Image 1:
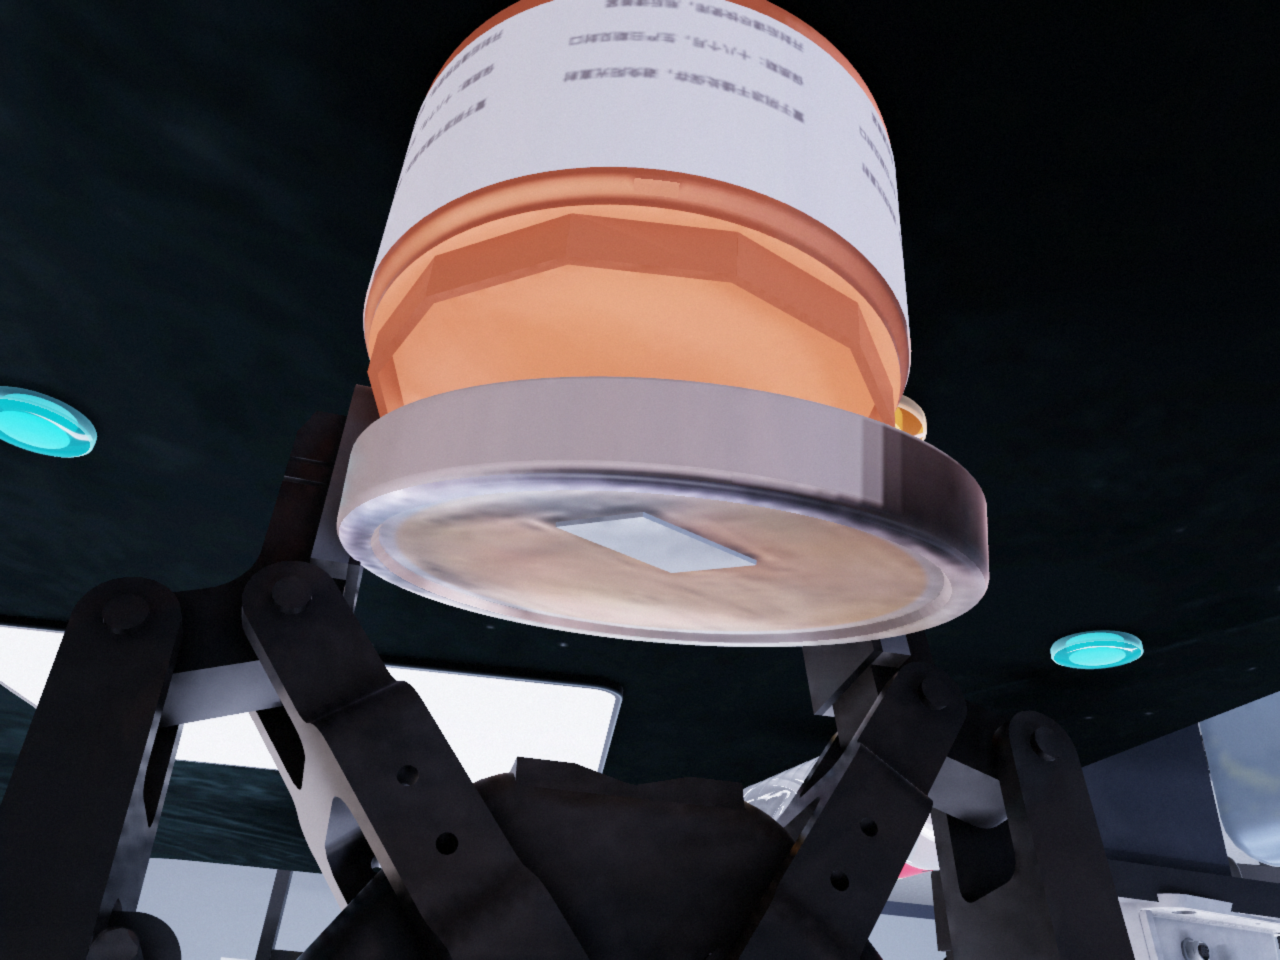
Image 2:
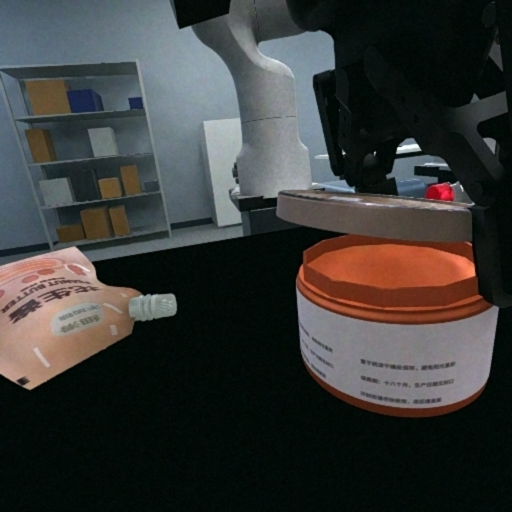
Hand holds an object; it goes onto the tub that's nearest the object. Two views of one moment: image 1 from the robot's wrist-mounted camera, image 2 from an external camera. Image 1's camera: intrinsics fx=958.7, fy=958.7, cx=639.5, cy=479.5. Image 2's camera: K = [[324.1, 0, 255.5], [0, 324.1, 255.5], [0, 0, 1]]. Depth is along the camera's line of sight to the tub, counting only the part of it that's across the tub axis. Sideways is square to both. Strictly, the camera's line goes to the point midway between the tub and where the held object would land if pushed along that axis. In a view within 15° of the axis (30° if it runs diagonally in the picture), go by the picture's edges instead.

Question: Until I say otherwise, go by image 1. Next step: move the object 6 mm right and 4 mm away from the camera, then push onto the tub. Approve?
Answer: Not yet. That move goes the wrong way. Tilt the object's rear end 10° towards the camera, pivoting on its leading end. Shift the object 6 mm left and 4 mm away from the camera. Then push it straight on.
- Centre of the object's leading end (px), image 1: (663, 512)
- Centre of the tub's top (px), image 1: (629, 438)
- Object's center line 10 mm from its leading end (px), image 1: (657, 581)
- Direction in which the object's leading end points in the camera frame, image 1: [0.09, -0.94, 0.34]
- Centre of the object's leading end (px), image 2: (371, 221)
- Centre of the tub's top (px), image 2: (387, 253)
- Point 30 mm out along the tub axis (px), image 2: (389, 186)
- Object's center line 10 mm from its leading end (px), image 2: (374, 199)
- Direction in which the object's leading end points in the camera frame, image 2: [-0.07, 0.97, 0.25]
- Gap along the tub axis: 15 mm
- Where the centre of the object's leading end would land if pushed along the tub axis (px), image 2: (370, 252)
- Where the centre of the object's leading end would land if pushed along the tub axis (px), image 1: (669, 425)
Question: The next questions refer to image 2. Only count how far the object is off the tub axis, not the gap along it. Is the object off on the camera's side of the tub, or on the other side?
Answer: the other side
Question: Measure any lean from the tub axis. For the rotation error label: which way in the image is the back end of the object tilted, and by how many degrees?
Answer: Right, 8°
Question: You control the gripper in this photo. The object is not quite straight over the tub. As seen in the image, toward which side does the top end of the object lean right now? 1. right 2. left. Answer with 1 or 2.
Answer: 1
